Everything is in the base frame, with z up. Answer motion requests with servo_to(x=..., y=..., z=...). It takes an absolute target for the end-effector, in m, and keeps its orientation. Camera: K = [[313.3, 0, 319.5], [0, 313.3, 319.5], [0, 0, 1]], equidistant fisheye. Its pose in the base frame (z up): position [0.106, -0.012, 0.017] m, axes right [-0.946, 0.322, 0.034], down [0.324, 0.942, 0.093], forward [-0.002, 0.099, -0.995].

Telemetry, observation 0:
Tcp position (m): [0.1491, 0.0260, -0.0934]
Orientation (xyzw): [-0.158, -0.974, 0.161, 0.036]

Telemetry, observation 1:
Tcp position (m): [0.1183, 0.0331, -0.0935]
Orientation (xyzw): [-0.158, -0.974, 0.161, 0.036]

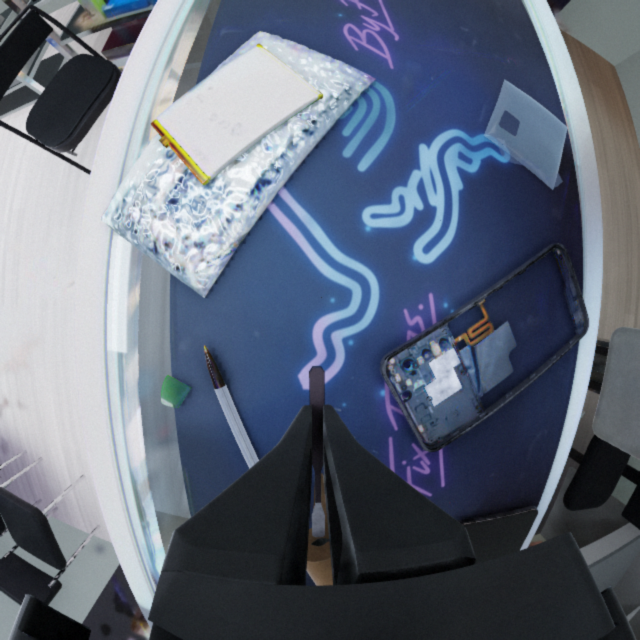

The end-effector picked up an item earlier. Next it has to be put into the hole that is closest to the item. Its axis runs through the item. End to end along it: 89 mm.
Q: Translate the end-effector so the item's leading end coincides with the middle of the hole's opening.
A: servo_to(x=0.1181, y=0.0349, z=-0.0914)
